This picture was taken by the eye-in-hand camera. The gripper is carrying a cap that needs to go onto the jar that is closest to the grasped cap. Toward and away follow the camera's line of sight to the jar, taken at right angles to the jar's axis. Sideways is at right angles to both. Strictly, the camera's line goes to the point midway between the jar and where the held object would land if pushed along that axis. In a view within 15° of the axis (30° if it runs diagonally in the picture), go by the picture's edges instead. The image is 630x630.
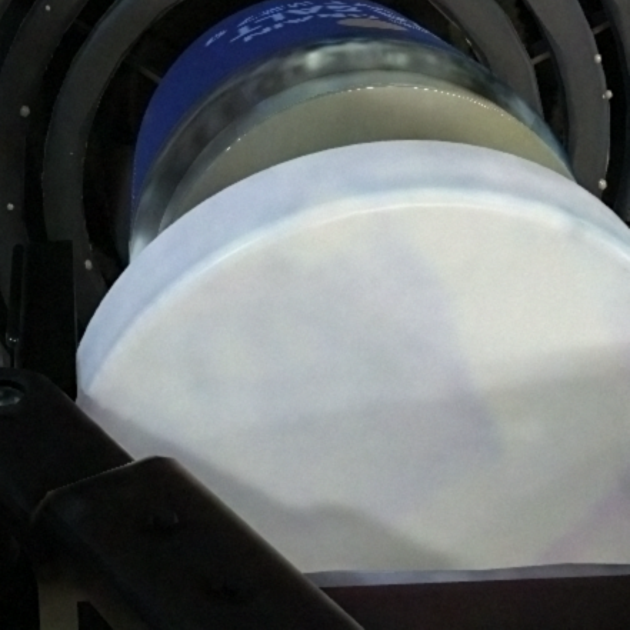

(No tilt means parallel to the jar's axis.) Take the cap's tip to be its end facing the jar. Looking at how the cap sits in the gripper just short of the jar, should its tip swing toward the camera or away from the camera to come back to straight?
Its tip should swing 14° away from the camera.
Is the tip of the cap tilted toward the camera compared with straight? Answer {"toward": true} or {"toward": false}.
{"toward": true}
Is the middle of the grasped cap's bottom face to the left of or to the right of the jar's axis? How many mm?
left, 6.7 mm
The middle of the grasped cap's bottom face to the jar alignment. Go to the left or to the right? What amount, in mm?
right, 6.7 mm
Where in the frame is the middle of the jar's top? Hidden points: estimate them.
[375, 307]
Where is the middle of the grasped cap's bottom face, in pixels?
[364, 413]
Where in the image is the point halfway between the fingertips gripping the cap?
[311, 284]
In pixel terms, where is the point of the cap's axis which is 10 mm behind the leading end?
[385, 470]
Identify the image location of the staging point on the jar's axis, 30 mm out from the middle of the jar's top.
[423, 392]
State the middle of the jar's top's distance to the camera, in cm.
17.3 cm
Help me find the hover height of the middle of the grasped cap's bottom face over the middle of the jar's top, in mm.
29.1 mm
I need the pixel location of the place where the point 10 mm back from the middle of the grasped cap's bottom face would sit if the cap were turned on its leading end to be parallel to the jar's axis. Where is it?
[380, 450]
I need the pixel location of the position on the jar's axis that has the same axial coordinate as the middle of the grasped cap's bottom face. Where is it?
[421, 389]
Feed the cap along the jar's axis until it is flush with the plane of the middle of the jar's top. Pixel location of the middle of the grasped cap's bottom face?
[327, 328]
